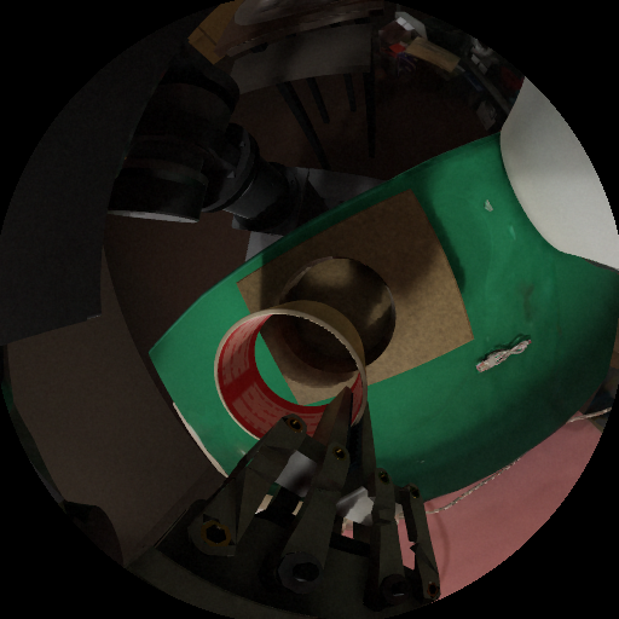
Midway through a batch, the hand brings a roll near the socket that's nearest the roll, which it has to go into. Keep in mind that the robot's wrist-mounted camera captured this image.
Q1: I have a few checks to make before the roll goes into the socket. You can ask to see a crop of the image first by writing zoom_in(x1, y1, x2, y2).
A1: zoom_in(130, 180, 460, 510)
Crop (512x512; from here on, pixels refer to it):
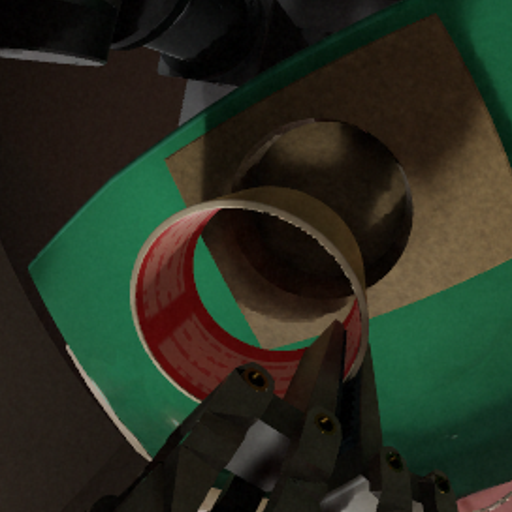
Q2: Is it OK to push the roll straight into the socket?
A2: Not yet. Swing the roll's rear end 3.3° left and 3.6° down in the image, pivoting on its leading end. Shift the roll 18.1 mm right and 27.6 mm up in the image. Then guide it straight in.
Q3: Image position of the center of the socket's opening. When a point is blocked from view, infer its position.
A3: (317, 213)
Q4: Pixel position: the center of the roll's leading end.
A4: (271, 277)
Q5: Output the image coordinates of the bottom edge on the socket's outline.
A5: (314, 299)
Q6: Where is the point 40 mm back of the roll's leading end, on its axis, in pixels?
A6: (245, 315)
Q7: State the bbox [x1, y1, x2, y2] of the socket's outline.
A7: [229, 118, 412, 299]
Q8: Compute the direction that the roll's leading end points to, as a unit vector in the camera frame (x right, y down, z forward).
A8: [0.20, -0.12, 0.97]
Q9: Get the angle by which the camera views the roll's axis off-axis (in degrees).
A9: 23.5°
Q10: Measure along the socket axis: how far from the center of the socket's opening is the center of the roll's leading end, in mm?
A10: Hard to tell from this far: roughly 6 to 22 mm. A closer look would help.
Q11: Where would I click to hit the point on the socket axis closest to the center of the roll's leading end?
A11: (313, 219)
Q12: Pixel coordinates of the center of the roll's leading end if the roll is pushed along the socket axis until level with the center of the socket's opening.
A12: (278, 268)
